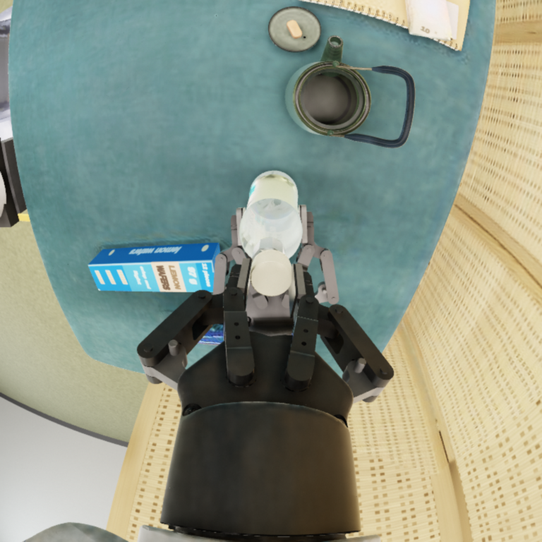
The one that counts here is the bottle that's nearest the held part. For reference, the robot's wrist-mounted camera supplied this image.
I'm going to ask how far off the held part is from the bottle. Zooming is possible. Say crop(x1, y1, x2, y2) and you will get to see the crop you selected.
crop(210, 210, 310, 310)
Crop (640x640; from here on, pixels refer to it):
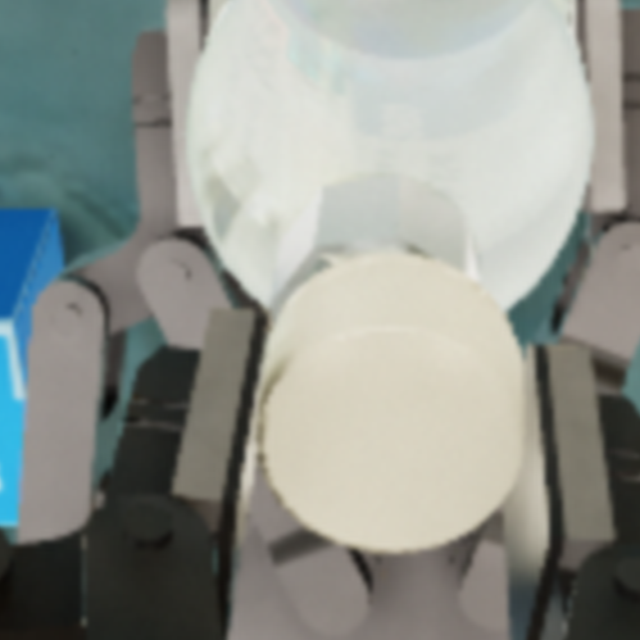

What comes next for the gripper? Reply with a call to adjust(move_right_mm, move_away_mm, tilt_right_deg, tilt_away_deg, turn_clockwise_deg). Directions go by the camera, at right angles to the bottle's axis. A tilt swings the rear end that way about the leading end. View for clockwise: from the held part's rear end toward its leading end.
adjust(-2.5, -3.5, 0, 4, 0)

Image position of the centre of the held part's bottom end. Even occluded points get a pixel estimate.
(392, 363)

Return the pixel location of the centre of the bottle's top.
(374, 326)

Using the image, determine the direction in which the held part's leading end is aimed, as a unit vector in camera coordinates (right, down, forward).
[0.02, -0.51, 0.86]

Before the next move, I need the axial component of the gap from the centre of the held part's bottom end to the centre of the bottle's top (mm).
3 mm

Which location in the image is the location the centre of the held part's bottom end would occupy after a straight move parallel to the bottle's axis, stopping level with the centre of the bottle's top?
(393, 351)

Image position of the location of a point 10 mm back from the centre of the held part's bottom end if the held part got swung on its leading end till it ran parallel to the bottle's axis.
(389, 412)
